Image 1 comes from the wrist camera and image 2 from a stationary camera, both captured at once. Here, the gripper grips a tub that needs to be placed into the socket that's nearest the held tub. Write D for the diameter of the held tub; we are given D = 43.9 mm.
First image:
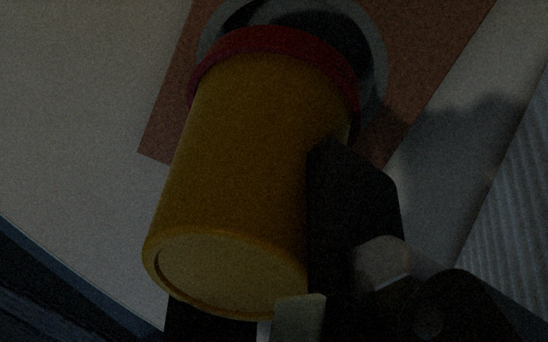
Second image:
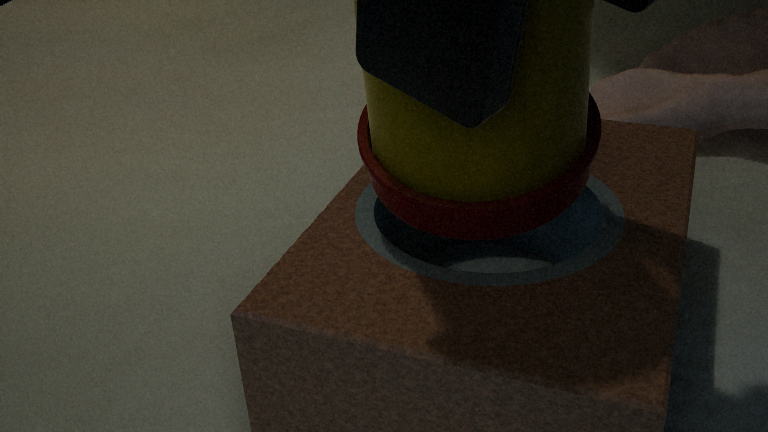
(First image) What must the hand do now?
Swing the tub's tail end 16.9° closer to the camera, pivoting on its leading end. Move the tub 2.0 mm right. Then slide it straight in.
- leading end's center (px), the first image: [279, 89]
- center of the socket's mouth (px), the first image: [290, 74]
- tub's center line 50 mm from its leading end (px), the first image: [234, 252]
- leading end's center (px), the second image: [478, 159]
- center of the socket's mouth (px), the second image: [487, 207]
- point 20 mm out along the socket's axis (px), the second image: [490, 113]
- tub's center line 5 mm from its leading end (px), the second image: [477, 139]
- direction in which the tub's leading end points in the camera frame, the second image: [0.11, 0.67, 0.73]
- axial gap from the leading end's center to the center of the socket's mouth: 10.4 mm
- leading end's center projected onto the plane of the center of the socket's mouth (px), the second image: [476, 206]
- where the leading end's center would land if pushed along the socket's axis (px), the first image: [283, 71]
